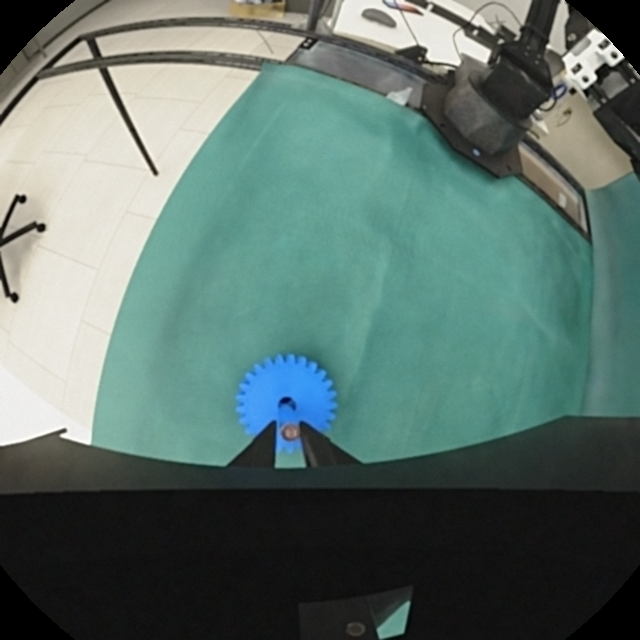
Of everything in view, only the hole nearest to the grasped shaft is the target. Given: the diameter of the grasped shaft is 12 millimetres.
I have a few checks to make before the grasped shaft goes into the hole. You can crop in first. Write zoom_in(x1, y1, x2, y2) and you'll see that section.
zoom_in(230, 370, 330, 470)
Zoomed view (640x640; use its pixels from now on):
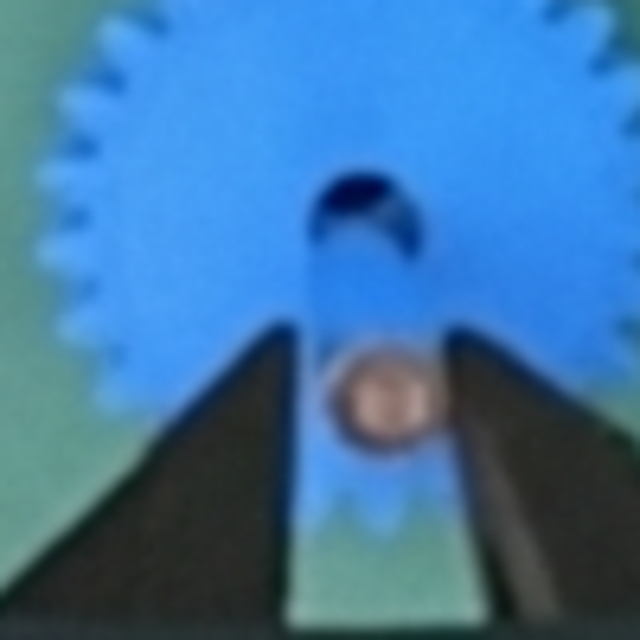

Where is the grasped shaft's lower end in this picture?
x=356, y=275

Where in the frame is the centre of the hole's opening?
x=366, y=227

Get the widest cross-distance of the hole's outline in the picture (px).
110

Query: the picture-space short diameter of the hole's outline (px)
106

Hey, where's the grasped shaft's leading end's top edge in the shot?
x=355, y=226

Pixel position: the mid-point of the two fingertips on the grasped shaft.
x=372, y=346

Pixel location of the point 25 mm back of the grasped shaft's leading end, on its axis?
x=370, y=331

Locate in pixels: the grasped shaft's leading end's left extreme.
x=304, y=276

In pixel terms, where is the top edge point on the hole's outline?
x=365, y=173

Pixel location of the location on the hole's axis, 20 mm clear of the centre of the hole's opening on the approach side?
x=376, y=259

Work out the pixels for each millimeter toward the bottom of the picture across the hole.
7.9

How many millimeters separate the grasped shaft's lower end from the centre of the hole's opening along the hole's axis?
Can't tell exactly from nearly end-on: probably 0 to 21 mm. A look from the side would settle it.

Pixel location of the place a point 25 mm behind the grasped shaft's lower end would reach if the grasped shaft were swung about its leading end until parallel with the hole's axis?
x=369, y=326

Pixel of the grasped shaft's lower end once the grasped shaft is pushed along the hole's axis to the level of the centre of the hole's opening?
x=351, y=254

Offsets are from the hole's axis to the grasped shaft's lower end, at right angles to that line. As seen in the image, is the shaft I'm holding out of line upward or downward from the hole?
downward

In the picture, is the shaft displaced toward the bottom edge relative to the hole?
Yes
